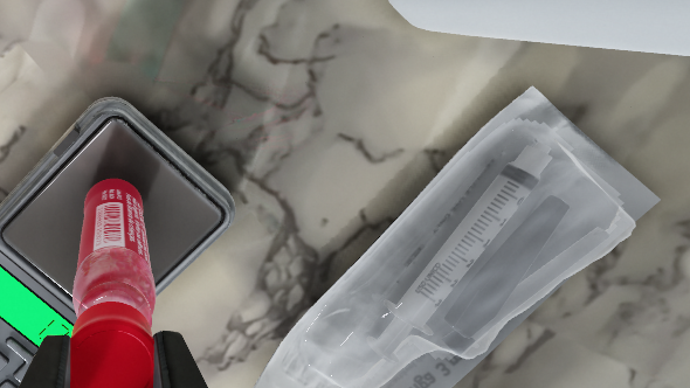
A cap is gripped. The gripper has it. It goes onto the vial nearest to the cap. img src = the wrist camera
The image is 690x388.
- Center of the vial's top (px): (114, 324)
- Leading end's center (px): (111, 337)
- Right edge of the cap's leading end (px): (152, 337)
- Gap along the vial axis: 4 mm
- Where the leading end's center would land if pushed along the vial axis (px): (111, 325)
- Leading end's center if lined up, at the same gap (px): (114, 336)
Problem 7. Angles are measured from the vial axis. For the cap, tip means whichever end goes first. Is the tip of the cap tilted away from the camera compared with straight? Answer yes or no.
yes
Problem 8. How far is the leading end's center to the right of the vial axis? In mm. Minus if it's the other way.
-1
